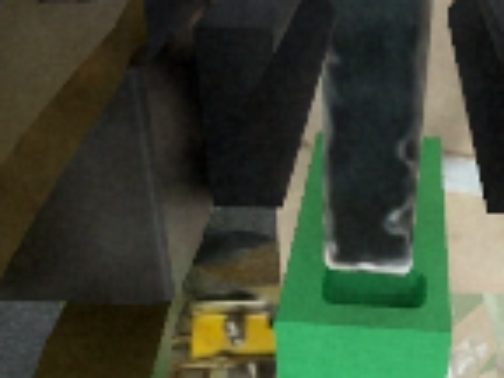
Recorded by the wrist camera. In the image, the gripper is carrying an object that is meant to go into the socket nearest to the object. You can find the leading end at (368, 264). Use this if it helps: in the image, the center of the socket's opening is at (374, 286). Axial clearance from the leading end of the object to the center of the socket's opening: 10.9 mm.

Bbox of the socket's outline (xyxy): [321, 265, 426, 309]
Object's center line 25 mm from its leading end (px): (370, 186)
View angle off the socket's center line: 44 degrees
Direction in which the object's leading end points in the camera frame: [-0.02, 0.85, 0.53]
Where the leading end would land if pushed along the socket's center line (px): (367, 296)
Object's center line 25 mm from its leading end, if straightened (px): (371, 185)

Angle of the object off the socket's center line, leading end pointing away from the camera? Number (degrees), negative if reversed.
2

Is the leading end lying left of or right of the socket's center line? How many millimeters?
1.7 mm left
